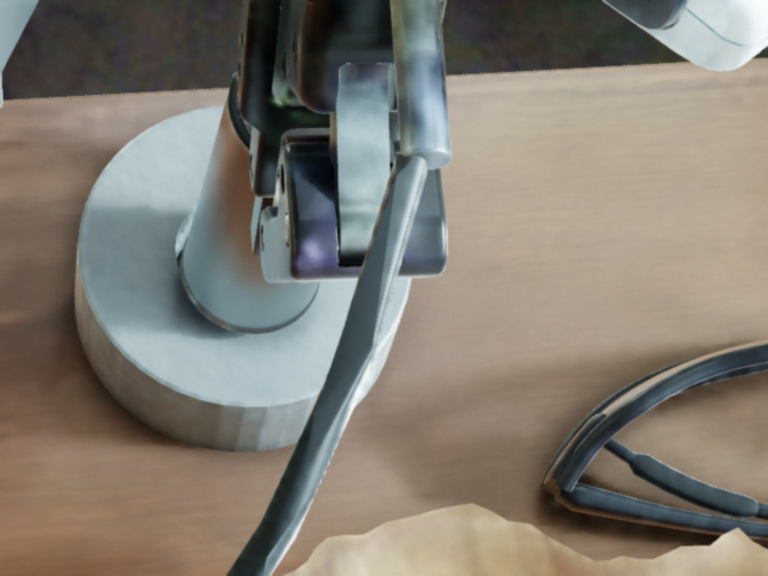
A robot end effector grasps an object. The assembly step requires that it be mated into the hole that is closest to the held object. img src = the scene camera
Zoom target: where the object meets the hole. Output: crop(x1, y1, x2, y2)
crop(110, 60, 470, 420)
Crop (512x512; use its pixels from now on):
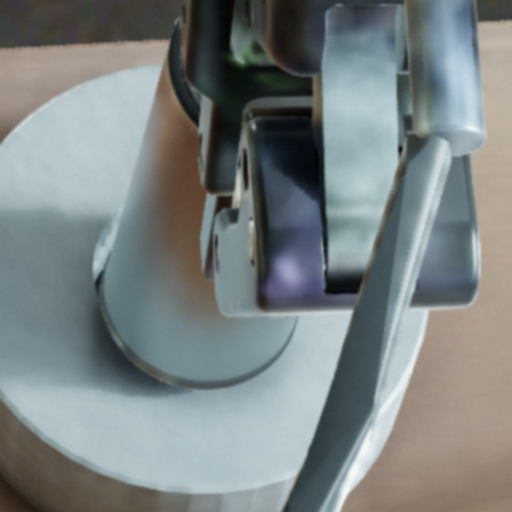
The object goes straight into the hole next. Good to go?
Not yet. Tilt the object's upper end 3° left, pivoting on its leading end. Move the object 1.7 mm left and 6.9 mm away from the camera. Then push it straight in.
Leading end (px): (199, 298)
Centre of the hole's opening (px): (194, 271)
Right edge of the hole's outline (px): (293, 291)
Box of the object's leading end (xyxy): [99, 209, 298, 390]
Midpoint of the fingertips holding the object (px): (260, 149)
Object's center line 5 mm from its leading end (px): (203, 285)
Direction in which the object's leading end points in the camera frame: [-0.19, 0.42, 0.89]
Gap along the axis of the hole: 4.3 mm
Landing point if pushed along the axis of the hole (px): (197, 310)
